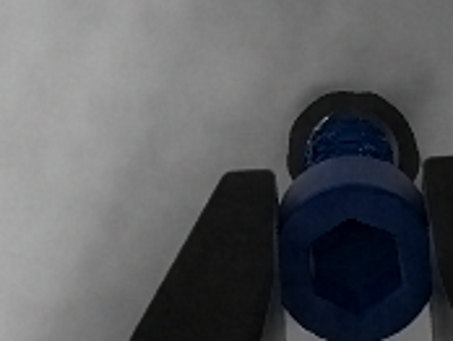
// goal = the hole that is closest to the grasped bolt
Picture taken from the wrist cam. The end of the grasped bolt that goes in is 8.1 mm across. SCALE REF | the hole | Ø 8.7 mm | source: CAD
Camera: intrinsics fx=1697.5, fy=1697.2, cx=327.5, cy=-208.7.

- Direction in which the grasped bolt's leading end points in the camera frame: [0.00, -0.08, 1.00]

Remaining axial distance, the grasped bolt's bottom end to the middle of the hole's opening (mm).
Can't tell exactly from nearly end-on: about 0 to 17 mm. A look from the side would settle it.

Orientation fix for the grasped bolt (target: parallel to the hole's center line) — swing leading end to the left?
No

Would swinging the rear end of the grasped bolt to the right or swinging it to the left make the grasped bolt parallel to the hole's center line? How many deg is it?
Left, 4°

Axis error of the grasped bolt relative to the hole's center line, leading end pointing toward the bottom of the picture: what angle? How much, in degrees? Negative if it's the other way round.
-14
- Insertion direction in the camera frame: [0.07, 0.16, 0.98]

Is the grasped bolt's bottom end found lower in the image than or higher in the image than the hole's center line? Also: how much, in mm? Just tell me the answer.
Lower, 0.1 mm
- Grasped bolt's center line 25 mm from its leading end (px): [353, 252]
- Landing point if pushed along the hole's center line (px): [350, 156]
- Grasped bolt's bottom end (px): [348, 158]
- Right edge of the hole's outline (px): [399, 156]
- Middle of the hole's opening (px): [352, 156]
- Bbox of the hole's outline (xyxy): [305, 108, 398, 203]
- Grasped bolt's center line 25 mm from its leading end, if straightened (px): [329, 173]
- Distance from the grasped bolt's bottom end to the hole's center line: 0.2 mm
